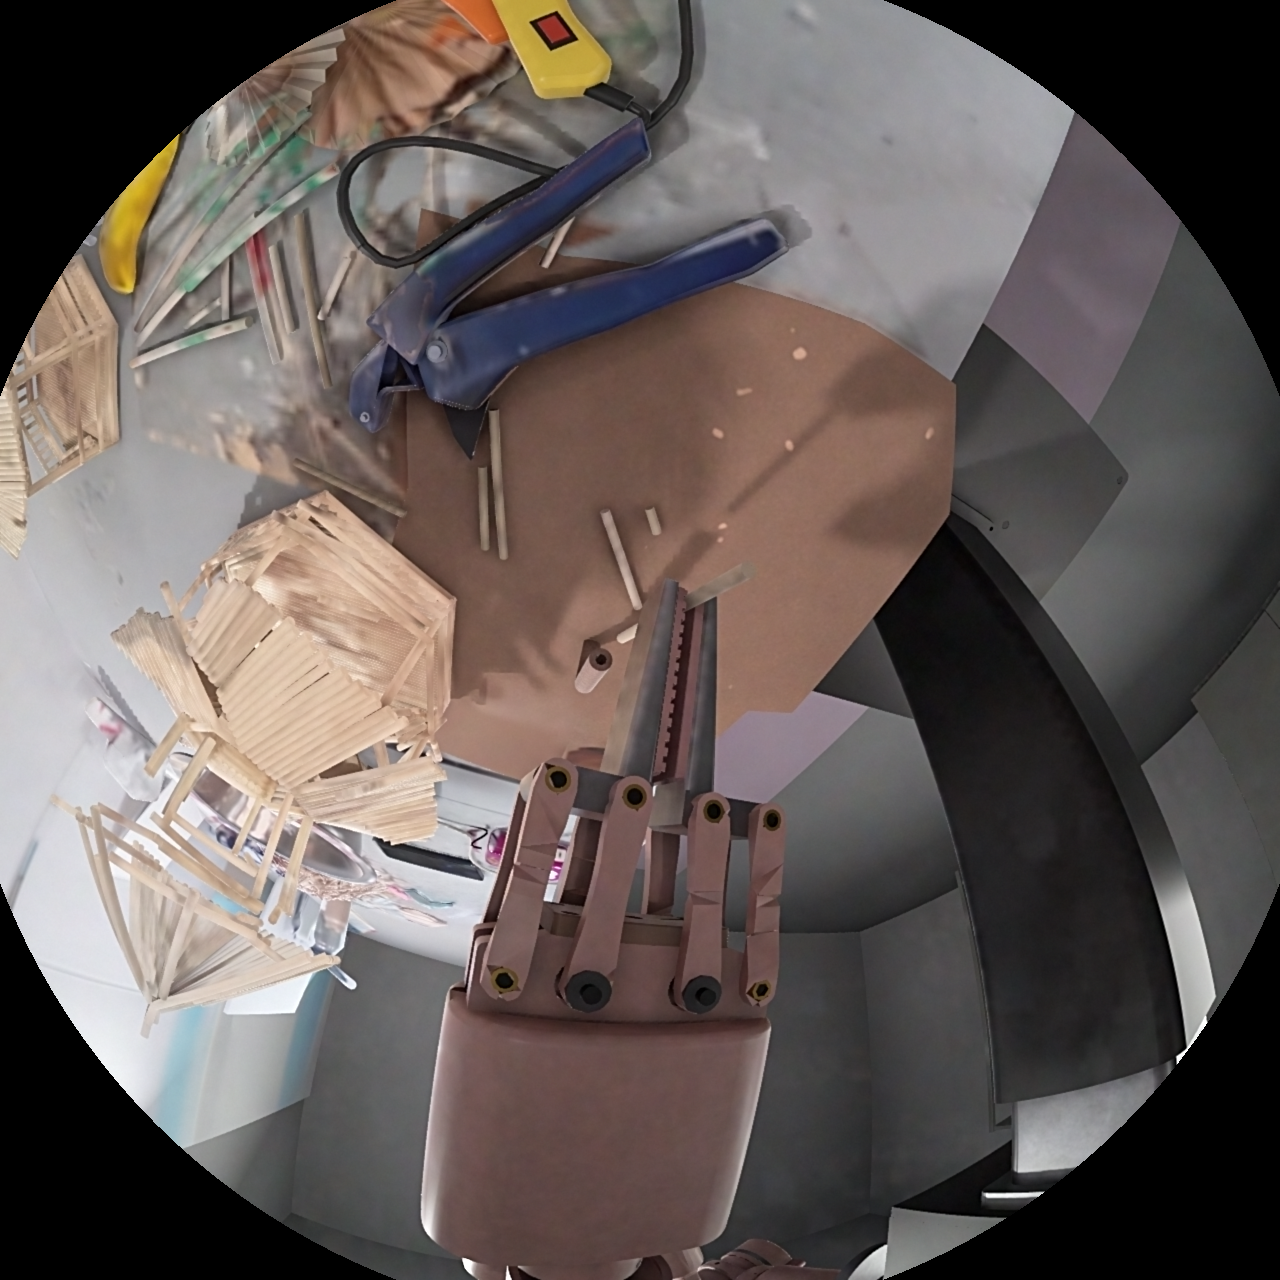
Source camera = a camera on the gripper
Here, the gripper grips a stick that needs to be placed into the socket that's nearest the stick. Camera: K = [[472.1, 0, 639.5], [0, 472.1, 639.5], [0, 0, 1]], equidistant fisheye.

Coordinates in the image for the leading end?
(621, 638)
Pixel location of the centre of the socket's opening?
(600, 659)
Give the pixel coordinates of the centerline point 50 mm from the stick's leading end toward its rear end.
(665, 614)
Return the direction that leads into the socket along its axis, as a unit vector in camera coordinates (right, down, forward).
[-0.25, 0.29, 0.92]
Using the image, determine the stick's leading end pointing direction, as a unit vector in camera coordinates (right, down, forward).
[-0.33, 0.16, 0.93]
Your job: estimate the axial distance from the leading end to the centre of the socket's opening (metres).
0.013 m
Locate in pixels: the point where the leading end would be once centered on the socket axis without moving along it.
(606, 651)
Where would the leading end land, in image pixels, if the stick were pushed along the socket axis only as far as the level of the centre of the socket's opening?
(615, 646)
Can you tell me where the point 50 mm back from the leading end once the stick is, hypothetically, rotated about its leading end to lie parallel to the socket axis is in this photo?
(653, 594)
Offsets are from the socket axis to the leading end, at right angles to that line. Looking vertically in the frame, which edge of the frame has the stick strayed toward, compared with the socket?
The top edge
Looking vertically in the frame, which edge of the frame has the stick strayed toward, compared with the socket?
The top edge
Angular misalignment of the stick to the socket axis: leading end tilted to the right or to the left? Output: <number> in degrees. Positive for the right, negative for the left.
-5
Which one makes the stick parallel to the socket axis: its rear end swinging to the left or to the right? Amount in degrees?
Left, 5°
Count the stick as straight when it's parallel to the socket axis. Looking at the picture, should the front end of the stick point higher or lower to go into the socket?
lower
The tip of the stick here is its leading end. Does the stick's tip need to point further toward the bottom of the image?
Yes
